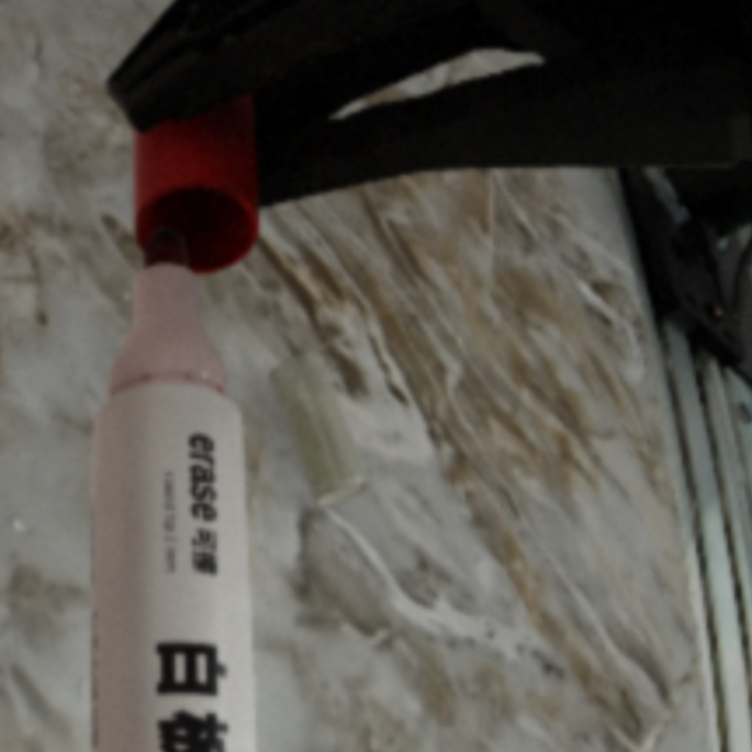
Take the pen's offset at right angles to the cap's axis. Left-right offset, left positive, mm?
4 mm
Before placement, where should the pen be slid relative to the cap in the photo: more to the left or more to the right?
It should be slid more to the right.
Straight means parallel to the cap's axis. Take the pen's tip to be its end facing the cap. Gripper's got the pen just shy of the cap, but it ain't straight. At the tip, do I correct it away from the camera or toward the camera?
Away
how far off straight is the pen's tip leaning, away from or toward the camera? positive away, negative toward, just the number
-10°
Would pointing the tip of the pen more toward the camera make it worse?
Yes
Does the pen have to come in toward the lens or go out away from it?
out
